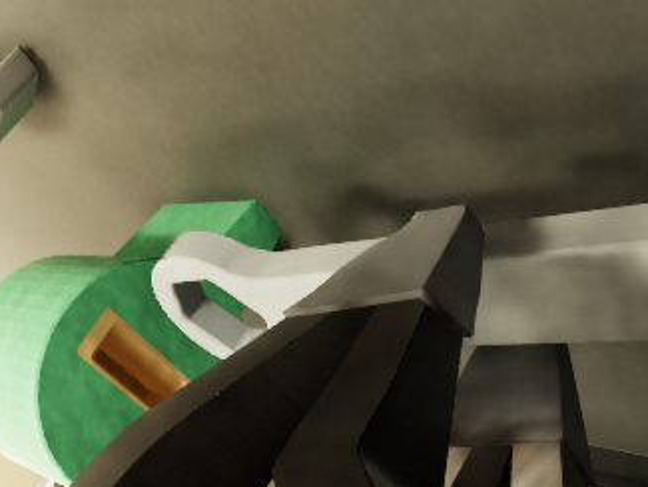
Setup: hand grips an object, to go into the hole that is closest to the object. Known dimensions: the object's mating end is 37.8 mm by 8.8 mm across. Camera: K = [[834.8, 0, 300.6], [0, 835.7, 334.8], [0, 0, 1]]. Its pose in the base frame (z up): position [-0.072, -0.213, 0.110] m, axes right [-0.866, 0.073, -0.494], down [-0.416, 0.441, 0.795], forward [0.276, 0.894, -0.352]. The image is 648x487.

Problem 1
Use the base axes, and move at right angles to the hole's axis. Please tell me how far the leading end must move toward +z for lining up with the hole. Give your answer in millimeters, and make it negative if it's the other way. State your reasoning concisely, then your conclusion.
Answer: Move toward the bottom of the picture ≈ 19.7 mm, along [-0.26, 0.38, 0.89]
Move away from the viewer ≈ 10.8 mm, along [-0.51, 0.73, -0.46]
z: 19.7 × 0.89 + 10.8 × -0.46 = 12.6 mm
Answer: +12.6
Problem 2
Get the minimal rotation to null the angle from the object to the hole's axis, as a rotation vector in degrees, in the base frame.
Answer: [-3, 5, -3]
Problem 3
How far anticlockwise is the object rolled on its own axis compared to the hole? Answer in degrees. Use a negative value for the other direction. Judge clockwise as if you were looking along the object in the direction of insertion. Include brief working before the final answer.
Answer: Across its leading end, its midline runs from [164, 289] to [202, 331]
Matched to the hole, that would run from [162, 291] to [203, 329]
So it's rolled about 5° clockwise
Answer: -5
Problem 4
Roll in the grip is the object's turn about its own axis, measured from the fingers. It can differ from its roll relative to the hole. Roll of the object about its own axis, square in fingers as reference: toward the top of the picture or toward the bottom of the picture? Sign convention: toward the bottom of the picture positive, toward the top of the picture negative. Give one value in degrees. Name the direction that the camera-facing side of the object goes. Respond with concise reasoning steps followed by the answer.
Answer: Across its leading end, its midline runs from [164, 289] to [202, 331]
Square in the fingers, that would run from [162, 291] to [203, 329]
So it's rolled about 5° toward the top of the picture
Answer: -5
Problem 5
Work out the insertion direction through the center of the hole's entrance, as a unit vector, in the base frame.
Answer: [0.82, 0.57, 0.00]
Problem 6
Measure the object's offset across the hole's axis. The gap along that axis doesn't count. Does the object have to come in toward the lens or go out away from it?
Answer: out
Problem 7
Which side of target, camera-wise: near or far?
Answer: Near.
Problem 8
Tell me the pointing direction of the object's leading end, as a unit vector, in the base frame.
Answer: [0.79, 0.61, 0.10]
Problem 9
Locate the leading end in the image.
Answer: [183, 310]
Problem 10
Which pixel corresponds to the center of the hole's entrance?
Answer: [155, 384]
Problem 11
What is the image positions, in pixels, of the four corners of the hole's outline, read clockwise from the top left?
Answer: [116, 320], [214, 408], [191, 443], [89, 357]
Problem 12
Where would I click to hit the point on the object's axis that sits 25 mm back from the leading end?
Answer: [250, 305]
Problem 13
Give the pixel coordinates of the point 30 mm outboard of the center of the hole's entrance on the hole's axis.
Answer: [222, 401]
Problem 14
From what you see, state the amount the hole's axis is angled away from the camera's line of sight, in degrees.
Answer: 33
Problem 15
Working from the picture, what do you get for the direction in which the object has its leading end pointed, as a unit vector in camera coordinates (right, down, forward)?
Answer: [-0.69, 0.02, 0.73]
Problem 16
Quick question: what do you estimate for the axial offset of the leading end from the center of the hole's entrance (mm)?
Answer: 22.3
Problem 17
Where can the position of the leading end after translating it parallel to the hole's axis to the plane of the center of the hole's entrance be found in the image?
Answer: [135, 304]
